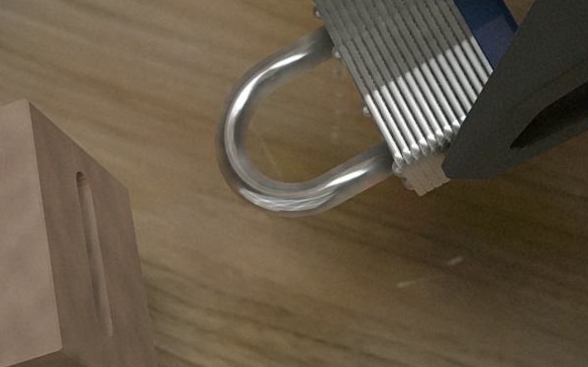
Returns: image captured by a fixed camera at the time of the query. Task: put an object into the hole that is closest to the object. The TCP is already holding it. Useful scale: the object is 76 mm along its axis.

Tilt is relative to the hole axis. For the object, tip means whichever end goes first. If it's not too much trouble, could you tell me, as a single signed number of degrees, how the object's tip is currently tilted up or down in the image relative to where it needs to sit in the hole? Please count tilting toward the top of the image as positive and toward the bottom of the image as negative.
-11°
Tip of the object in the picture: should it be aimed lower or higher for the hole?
higher
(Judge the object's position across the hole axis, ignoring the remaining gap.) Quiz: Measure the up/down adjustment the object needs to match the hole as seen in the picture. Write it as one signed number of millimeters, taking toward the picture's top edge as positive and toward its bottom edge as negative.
-8.4 mm
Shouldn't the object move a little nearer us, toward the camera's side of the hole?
Yes
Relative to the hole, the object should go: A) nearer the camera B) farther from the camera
A
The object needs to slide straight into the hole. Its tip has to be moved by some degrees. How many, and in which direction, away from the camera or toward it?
4 degrees, away from the camera.
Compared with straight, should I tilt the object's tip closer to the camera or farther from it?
Farther from the camera.
